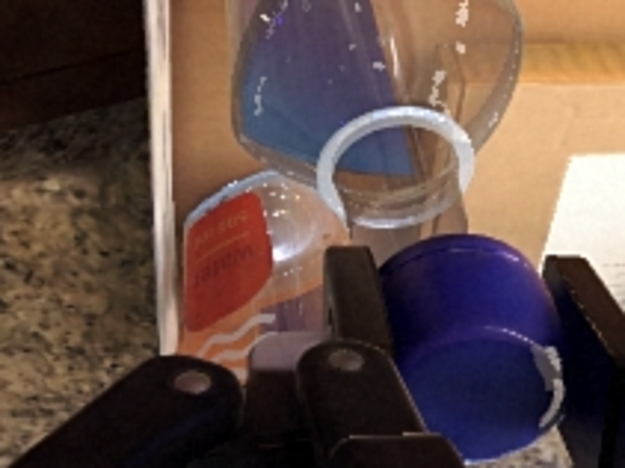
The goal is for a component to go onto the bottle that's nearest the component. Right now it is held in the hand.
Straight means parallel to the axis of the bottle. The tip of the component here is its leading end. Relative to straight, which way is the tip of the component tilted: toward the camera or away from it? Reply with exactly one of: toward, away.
away
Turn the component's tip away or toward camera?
toward
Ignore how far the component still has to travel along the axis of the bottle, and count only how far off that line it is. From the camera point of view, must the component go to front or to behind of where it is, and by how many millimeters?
To behind, 16 mm
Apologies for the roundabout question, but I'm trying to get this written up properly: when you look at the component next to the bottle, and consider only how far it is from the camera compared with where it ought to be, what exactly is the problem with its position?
It's too close to the camera
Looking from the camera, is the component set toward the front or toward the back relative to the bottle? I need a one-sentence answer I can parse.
It is set toward the front.
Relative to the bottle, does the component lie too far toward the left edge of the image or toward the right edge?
It lies too far toward the right edge.
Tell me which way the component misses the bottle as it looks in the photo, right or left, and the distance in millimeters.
Right, 4 millimeters
